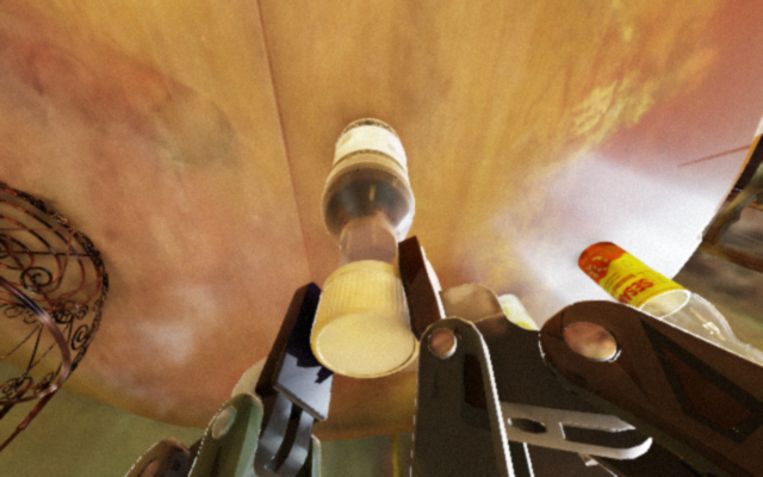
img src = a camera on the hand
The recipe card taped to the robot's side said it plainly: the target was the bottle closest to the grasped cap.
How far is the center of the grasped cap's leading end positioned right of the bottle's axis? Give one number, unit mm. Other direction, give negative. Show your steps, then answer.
Leading end at (368, 298), bottle at (372, 272)
Gap along the axis ≈ 11.7 mm
Pushed straight on, it lands at (368, 276)
Its miss has a component of 4.3 px left
Scale that way ≈ 2.54 px/mm
Offset = 4.3 / 2.54 = 1.7 mm
=> -1.7
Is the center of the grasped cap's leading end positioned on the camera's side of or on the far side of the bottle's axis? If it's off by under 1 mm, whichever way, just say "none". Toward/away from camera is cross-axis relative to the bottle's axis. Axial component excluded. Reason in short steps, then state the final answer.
Leading end at (368, 298), bottle at (372, 272)
Gap along the axis ≈ 11.7 mm
Pushed straight on, it lands at (368, 276)
Its miss has a component of 3.7 px away from the camera
Scale that way ≈ 1.95 px/mm
Offset = 3.7 / 1.95 = 1.9 mm
=> Far side
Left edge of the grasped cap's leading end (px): (321, 299)
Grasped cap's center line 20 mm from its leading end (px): (368, 349)
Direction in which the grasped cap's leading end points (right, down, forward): [-0.04, -0.51, 0.86]
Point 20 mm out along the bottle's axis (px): (374, 312)
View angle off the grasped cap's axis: 45°
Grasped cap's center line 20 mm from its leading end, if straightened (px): (369, 349)
